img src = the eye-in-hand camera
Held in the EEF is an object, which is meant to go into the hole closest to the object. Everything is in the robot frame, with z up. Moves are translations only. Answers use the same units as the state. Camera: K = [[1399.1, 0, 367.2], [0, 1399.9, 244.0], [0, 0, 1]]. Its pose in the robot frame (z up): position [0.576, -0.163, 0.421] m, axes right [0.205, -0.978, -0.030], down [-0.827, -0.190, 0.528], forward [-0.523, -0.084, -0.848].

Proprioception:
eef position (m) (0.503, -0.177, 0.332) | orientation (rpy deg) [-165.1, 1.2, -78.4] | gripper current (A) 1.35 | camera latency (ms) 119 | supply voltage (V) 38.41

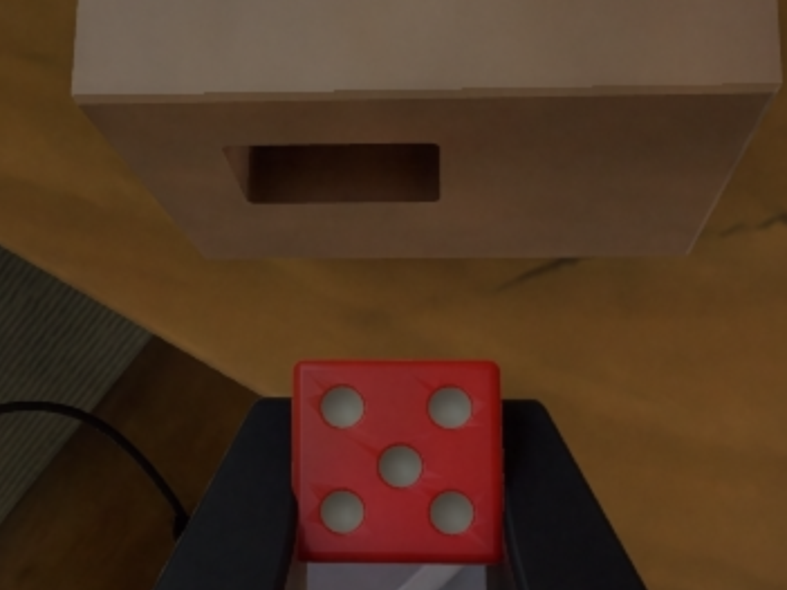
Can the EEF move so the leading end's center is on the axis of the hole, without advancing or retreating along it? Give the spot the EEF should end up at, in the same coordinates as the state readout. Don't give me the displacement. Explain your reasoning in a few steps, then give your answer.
Now at (0.503, -0.177, 0.332)
Move by (-0.009, 0.004, -0.008)
x: 0.503 - 0.009 = 0.494
y: -0.177 + 0.004 = -0.173
z: 0.332 - 0.008 = 0.324
So: (0.494, -0.173, 0.324)
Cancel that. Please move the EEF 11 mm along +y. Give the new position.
(0.503, -0.166, 0.332)
